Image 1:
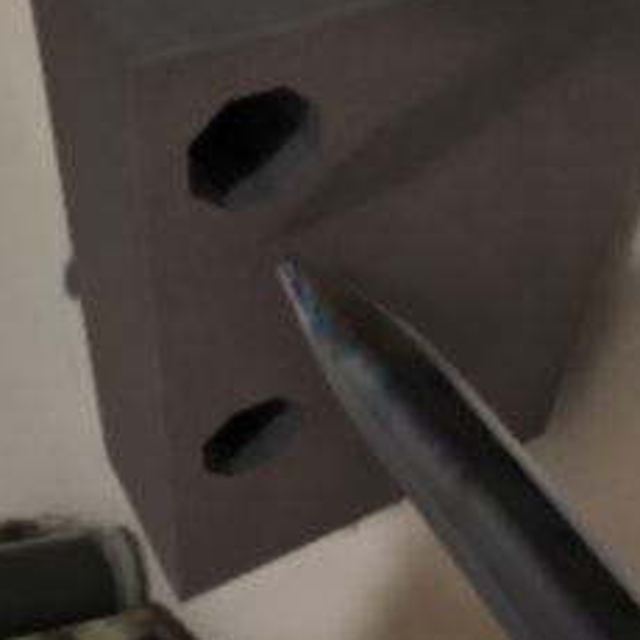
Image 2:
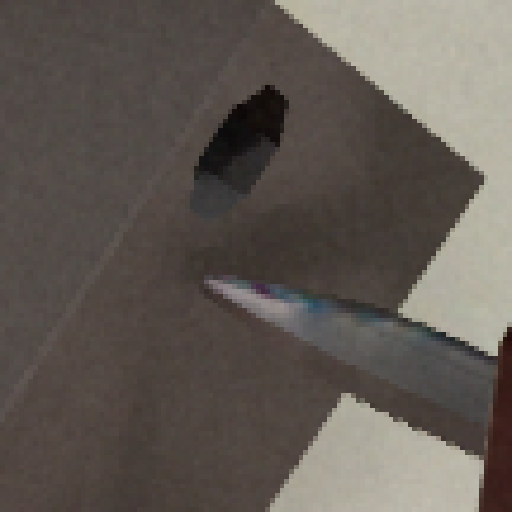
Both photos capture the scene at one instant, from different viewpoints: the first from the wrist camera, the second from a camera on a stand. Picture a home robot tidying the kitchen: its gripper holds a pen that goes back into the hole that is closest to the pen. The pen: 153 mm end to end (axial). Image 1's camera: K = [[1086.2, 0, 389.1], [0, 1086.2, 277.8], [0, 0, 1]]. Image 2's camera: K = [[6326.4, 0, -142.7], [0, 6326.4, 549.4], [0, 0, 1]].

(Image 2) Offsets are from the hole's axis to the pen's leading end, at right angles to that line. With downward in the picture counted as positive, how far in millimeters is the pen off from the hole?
+9 mm

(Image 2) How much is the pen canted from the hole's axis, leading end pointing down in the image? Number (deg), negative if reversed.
+8

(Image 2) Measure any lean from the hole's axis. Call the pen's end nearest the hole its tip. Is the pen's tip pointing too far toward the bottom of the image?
Yes

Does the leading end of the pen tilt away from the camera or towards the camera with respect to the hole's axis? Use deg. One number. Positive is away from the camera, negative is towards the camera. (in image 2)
-1

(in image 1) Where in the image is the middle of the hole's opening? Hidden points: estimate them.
(256, 151)

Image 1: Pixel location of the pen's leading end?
(284, 257)

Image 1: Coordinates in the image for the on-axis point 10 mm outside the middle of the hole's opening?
(319, 235)

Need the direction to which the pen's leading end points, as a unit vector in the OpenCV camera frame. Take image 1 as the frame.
[-0.53, -0.55, 0.65]

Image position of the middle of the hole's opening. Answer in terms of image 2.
(238, 153)

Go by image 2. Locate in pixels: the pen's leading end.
(204, 282)

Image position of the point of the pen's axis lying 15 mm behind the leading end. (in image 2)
(376, 358)

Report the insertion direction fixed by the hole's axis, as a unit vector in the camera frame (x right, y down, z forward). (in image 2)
[-0.74, -0.52, 0.42]

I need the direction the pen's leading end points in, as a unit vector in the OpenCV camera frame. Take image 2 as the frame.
[-0.82, -0.39, 0.42]

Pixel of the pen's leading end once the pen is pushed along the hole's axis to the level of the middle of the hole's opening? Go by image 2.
(174, 263)

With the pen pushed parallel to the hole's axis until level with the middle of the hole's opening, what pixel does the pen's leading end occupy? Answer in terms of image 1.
(268, 235)
